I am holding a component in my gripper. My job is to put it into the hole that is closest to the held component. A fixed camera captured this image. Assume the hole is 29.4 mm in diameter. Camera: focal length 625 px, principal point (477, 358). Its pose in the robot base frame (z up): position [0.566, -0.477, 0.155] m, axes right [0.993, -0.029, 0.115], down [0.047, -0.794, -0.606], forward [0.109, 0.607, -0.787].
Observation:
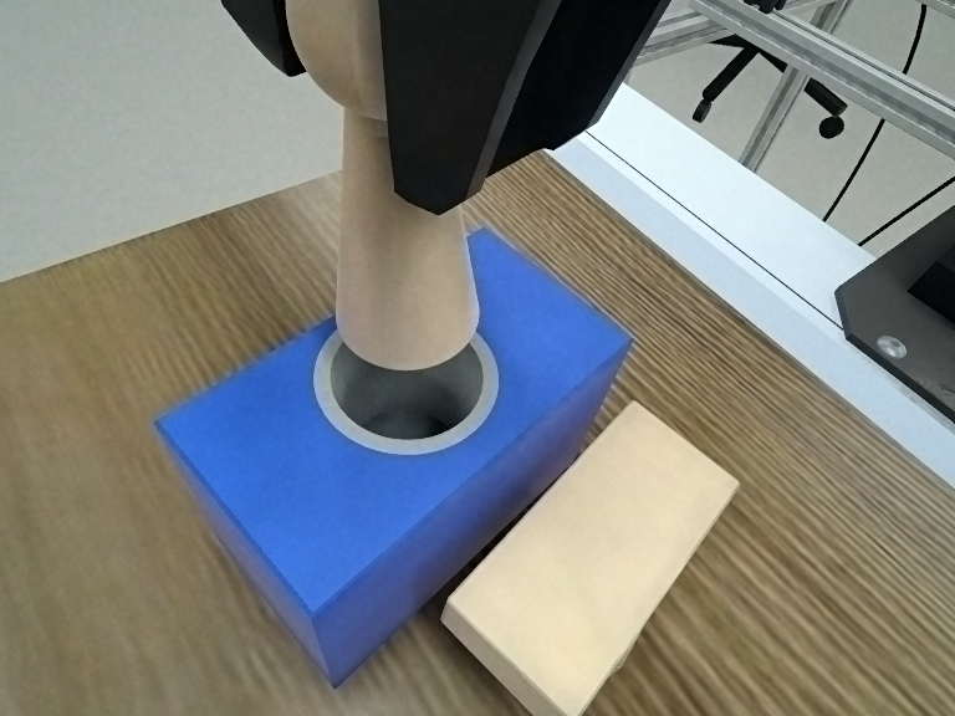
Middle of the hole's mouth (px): (407, 373)
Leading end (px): (408, 312)
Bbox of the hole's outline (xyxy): [330, 316, 483, 439]
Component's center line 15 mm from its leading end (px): (403, 251)
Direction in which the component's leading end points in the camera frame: [-0.05, 0.57, 0.82]
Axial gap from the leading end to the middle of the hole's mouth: 17.4 mm
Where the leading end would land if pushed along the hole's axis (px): (405, 372)
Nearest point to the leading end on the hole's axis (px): (410, 313)
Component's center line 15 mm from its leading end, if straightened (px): (411, 247)
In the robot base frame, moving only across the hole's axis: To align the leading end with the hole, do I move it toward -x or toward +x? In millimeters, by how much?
0.4 mm +x
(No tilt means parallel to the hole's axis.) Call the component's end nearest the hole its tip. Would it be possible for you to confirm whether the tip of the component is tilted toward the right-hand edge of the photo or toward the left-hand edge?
It is tilted toward the right-hand edge.
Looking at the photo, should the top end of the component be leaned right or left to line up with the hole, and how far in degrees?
Right, 4°
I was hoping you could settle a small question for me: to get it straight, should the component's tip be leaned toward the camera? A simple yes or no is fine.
Yes
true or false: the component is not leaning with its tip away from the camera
false
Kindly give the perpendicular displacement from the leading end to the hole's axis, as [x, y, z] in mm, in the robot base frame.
[0.4, -0.2, 0.0]
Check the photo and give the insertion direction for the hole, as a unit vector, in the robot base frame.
[0.00, 0.00, -1.00]
